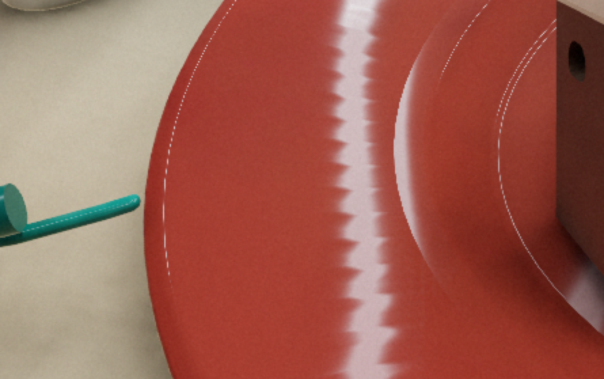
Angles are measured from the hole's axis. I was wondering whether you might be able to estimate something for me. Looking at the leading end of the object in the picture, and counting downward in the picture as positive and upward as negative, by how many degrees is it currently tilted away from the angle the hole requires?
-2°
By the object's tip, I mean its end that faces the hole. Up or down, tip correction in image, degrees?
Down 2°
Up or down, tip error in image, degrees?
Up 2°
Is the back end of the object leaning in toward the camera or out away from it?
away
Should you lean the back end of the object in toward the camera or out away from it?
toward
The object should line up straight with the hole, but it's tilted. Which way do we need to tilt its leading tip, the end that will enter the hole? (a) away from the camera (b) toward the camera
a
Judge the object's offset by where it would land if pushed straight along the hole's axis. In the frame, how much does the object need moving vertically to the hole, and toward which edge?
5 mm, toward the top edge
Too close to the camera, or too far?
Too far.
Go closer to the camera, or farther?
Closer.
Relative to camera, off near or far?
Far
